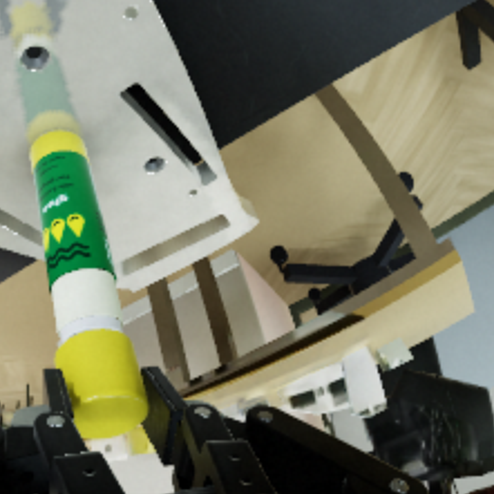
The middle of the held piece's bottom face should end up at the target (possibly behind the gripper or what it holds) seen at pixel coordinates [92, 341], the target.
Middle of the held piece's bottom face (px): (94, 355)
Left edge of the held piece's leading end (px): (55, 363)
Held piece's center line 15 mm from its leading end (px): (100, 386)
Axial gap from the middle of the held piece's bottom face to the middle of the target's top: 7 mm
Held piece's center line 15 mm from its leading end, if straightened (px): (99, 392)
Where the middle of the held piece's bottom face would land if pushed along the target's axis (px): (91, 338)
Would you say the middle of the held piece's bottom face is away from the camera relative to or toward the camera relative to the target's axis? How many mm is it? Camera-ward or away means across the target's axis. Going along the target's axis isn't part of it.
Unclear from this view: probably between 6 mm toward and 5 mm away. A closer look or another angle would help.
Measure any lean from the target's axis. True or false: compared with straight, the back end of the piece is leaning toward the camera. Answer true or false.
true
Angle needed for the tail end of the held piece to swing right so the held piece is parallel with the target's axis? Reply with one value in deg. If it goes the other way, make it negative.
-2.5
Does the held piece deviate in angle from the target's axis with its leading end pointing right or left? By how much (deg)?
2.5 degrees left
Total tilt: 17.8 degrees
